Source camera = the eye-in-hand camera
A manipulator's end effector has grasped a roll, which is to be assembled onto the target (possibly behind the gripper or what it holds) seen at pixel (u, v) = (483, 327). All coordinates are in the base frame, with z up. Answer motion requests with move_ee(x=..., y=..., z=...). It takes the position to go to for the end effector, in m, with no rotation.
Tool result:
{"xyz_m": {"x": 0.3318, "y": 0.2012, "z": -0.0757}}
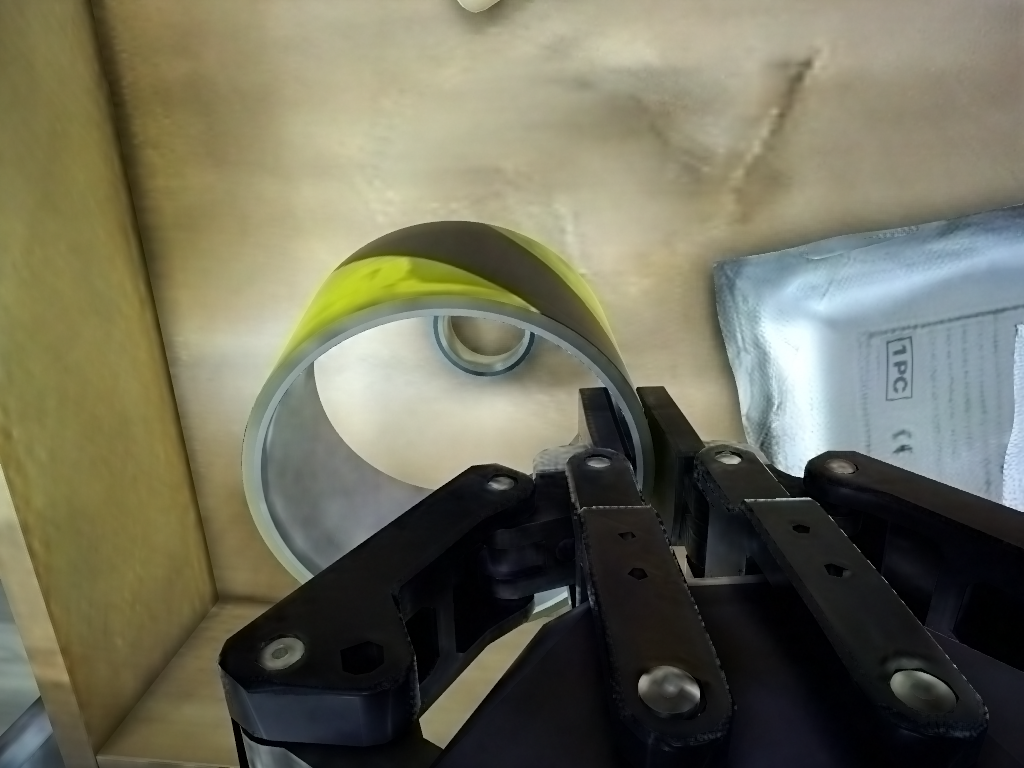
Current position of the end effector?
{"x": 0.3318, "y": 0.2012, "z": -0.0757}

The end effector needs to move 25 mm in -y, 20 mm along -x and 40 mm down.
move_ee(x=0.3118, y=0.1762, z=-0.1157)
